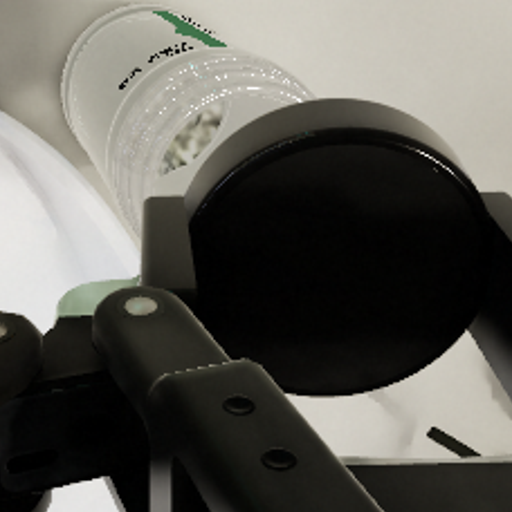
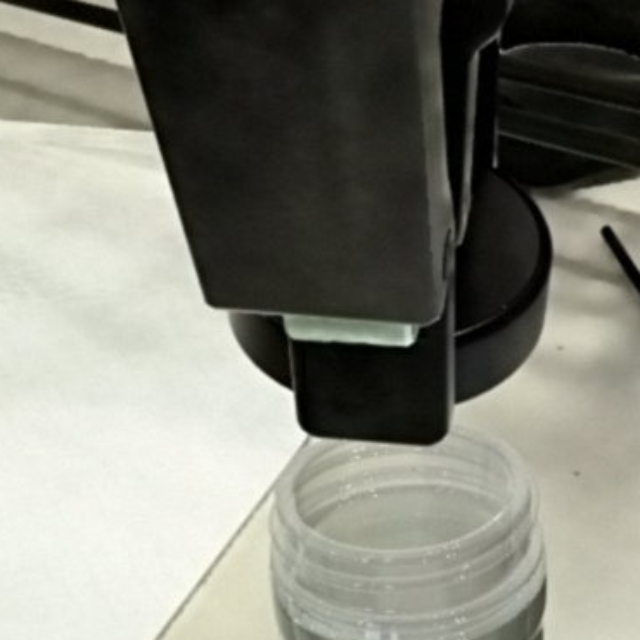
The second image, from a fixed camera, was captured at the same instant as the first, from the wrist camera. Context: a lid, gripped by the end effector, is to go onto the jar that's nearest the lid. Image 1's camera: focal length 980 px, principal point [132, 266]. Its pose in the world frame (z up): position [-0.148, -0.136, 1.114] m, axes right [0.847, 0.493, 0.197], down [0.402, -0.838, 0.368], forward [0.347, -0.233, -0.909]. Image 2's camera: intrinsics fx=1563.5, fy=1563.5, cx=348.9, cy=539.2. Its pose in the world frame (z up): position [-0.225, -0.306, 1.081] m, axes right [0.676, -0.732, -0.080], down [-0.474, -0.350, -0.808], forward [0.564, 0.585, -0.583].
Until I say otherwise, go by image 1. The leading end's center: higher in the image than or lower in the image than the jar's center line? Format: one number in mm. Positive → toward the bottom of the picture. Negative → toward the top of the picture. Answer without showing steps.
-1

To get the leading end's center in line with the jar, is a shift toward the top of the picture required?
no

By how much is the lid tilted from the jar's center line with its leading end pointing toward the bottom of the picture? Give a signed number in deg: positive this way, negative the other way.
-8

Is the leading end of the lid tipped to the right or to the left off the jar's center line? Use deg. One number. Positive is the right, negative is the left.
13

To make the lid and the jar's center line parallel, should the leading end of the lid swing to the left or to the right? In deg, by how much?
left, 13 degrees

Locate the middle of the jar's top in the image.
[246, 189]

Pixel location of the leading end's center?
[324, 236]

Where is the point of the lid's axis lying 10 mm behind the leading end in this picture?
[332, 266]

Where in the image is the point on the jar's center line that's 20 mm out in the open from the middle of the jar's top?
[280, 222]

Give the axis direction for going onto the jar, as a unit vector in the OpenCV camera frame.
[-0.20, -0.37, 0.91]

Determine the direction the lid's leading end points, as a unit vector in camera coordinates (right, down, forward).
[0.03, -0.51, 0.86]

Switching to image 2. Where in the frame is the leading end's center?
[385, 301]

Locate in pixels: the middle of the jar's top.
[401, 481]

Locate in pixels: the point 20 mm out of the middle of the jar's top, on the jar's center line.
[393, 377]

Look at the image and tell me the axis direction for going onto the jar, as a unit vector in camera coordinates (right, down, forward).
[0.08, 0.81, 0.58]

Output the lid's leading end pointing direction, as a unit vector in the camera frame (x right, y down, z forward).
[-0.02, 0.64, 0.77]

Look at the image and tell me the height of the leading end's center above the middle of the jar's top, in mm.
32 mm

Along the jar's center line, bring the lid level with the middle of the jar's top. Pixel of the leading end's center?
[398, 469]

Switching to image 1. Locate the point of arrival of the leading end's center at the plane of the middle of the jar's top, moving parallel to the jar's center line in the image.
[264, 182]

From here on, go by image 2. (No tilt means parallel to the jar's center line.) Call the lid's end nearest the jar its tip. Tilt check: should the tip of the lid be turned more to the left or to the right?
right
